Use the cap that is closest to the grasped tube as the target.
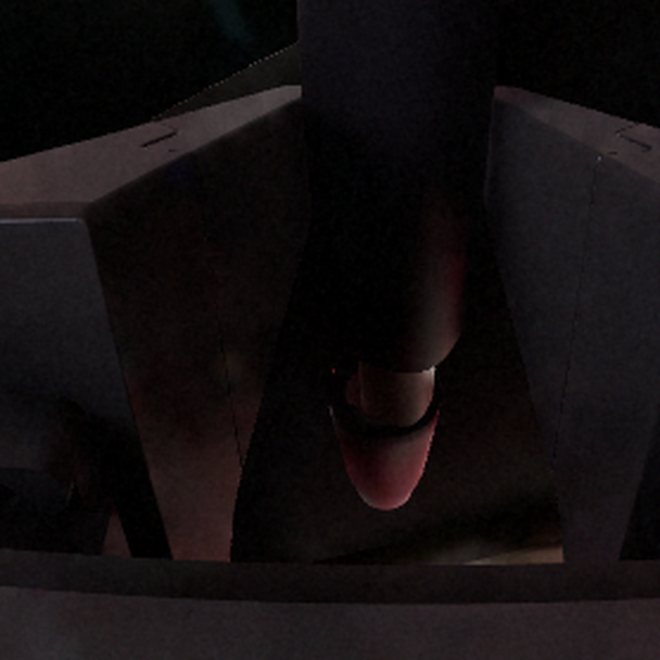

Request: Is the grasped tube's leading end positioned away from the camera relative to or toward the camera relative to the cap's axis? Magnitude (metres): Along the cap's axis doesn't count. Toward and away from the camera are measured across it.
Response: Toward, 0.0031 m
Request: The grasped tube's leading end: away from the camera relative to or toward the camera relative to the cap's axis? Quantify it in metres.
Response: Toward, 0.0031 m
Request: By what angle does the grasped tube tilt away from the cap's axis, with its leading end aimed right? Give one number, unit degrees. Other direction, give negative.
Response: 1
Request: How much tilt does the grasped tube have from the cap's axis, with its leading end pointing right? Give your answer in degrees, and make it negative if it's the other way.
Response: 1
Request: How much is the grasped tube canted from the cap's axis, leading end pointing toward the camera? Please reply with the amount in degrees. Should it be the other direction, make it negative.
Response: 5
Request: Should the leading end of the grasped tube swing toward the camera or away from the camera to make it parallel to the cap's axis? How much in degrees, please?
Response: Away, 5°
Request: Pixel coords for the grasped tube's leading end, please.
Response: (397, 401)
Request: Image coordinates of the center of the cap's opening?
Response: (384, 390)
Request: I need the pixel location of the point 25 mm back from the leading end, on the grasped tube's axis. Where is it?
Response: (396, 296)
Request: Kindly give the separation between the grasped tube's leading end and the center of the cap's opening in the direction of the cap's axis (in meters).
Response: 0.0013 m
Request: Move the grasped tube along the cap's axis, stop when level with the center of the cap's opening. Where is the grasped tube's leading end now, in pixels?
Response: (396, 405)
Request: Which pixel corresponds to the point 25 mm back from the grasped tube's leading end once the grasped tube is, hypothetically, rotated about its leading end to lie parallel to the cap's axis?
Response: (399, 307)
